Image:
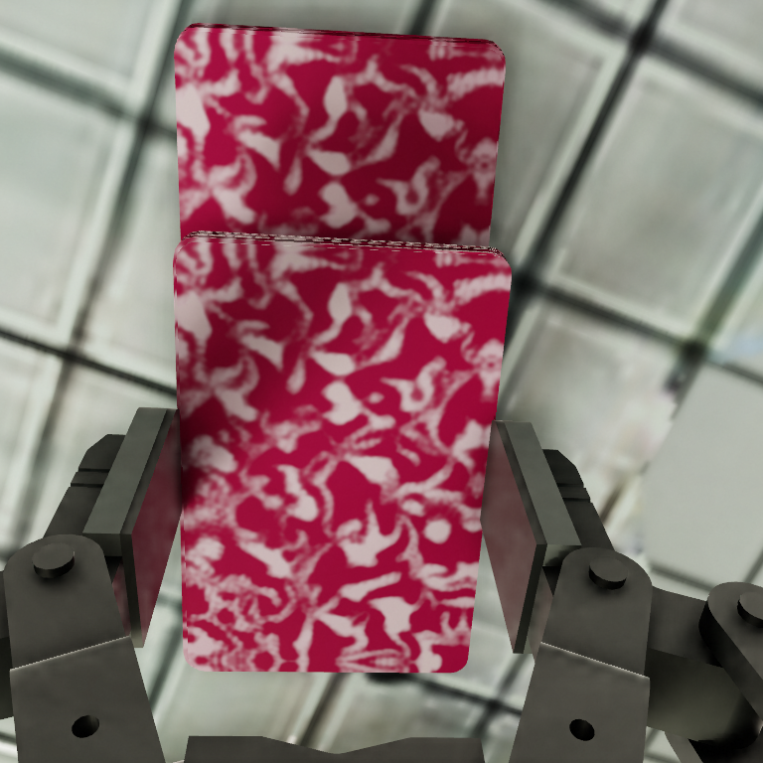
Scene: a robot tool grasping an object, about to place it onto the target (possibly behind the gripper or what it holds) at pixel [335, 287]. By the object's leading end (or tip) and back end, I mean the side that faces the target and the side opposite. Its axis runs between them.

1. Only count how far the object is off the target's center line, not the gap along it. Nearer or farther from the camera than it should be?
farther
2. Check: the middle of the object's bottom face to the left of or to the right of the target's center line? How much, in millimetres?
0.8 mm left
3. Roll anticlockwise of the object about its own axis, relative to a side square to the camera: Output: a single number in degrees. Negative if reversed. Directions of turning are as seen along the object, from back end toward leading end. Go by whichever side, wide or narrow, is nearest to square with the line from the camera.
-3
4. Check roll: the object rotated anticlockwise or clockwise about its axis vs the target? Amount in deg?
1° clockwise
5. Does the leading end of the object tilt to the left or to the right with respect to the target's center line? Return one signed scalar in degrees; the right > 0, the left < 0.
0
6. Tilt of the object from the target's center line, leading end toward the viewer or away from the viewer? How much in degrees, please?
0°
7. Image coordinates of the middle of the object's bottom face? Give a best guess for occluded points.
(334, 467)
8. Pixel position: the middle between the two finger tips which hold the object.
(335, 463)
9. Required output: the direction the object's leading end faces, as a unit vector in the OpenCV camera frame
[-0.06, -0.34, 0.94]
